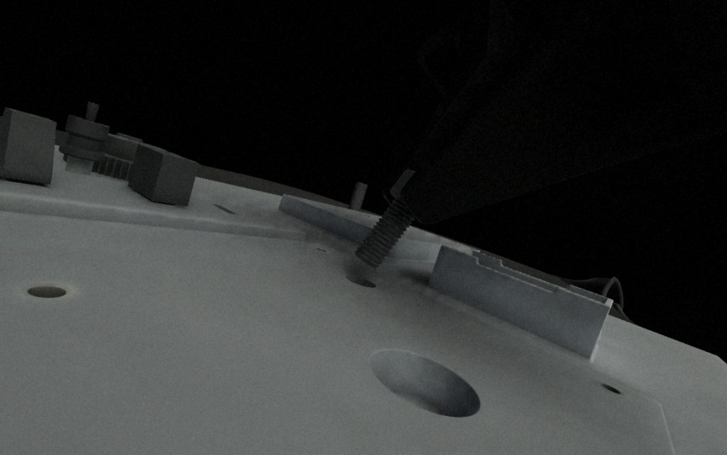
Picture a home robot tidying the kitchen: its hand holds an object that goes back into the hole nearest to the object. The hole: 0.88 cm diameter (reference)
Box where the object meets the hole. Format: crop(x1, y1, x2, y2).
crop(310, 150, 450, 290)
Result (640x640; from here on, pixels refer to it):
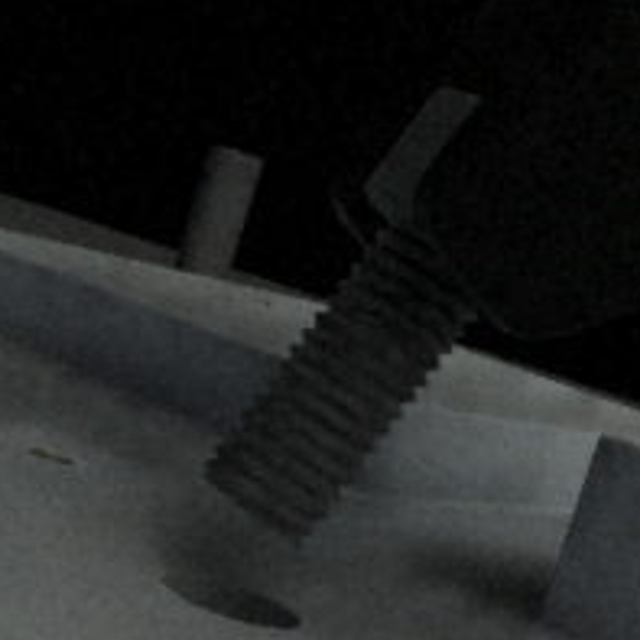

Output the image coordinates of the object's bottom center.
(250, 509)

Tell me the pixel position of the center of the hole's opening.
(231, 598)

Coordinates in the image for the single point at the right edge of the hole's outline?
(299, 620)

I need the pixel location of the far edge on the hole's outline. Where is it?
(235, 582)

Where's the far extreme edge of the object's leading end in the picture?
(249, 503)

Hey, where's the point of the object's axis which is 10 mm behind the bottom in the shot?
(347, 380)

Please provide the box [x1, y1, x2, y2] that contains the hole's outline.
[162, 571, 299, 626]

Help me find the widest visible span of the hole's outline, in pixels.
143 px

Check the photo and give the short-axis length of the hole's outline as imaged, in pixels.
34 px

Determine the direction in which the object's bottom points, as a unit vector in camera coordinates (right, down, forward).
[-0.60, 0.80, -0.01]

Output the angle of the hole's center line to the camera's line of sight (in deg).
76°

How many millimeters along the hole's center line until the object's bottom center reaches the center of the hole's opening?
5.7 mm

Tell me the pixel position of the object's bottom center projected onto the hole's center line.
(258, 512)

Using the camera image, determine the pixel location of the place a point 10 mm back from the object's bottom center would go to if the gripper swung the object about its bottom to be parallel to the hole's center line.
(298, 355)

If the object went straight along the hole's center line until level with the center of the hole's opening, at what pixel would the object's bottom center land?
(222, 595)

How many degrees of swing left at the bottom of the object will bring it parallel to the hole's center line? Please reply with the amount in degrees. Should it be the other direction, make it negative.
-19

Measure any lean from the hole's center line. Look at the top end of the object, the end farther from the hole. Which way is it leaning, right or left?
Right

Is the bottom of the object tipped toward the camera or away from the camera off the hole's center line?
Toward
